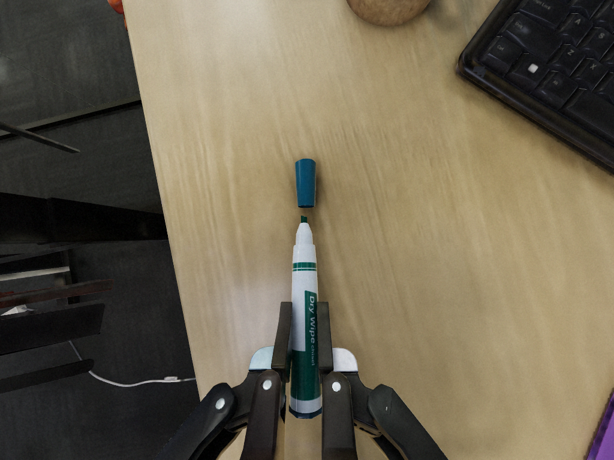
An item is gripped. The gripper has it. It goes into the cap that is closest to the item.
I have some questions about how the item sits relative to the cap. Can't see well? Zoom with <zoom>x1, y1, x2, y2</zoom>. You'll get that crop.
<zoom>240, 170, 340, 270</zoom>
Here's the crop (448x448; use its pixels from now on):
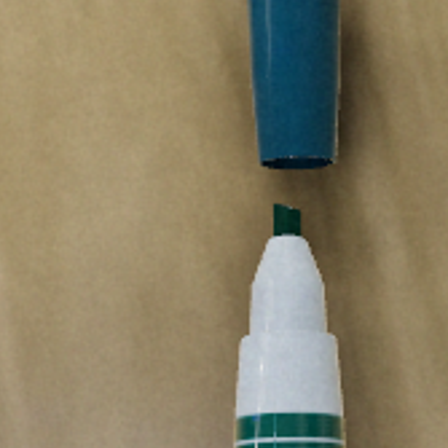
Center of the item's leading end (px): (284,201)
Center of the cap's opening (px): (297,163)
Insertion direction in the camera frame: [-0.03, -1.00, 0.05]
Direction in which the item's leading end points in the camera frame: [-0.01, -0.95, 0.30]
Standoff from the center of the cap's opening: 7 mm
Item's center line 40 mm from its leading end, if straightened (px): (289,435)
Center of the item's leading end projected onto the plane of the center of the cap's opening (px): (283,158)

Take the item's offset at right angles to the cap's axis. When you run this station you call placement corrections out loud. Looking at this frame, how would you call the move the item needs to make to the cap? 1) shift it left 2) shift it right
2

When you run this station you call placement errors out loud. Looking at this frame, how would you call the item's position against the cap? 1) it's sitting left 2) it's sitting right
1

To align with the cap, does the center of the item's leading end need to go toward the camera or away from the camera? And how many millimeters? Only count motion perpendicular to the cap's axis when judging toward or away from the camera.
Can't tell exactly from this view: somewhere between 1 mm away and 13 mm away. A closer look or another angle would help.

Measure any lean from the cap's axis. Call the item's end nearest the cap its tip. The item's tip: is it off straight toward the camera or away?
Away, by 15°.
